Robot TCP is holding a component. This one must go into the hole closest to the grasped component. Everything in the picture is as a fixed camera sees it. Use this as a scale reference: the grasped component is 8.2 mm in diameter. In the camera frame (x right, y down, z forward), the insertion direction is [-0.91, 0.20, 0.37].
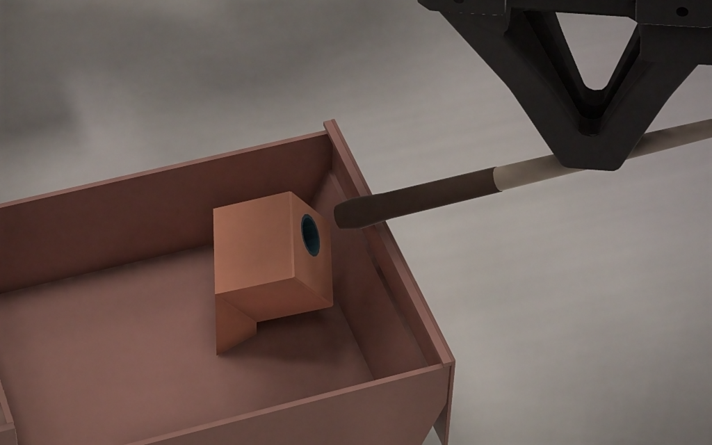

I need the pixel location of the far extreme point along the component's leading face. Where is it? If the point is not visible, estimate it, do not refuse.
x=346, y=215
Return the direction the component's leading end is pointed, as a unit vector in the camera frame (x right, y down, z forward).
[-0.88, 0.21, 0.43]
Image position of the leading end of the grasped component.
x=340, y=217
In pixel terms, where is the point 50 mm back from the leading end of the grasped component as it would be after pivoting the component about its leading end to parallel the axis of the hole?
x=520, y=177
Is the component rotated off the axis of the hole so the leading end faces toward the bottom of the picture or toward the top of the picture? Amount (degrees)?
down, 1 degree
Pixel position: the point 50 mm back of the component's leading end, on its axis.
x=514, y=175
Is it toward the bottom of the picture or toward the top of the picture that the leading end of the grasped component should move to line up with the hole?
down
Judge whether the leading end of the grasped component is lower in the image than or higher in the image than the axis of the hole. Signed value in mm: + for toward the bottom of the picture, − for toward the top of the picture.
-2.9
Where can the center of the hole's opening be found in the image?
x=310, y=235
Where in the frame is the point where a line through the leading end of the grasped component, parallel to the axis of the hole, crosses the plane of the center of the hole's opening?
x=307, y=224
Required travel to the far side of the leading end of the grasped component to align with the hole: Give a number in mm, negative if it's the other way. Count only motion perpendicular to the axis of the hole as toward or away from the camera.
0.7
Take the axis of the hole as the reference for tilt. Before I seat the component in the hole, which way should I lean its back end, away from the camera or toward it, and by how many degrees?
Away from the camera, by 4 degrees.
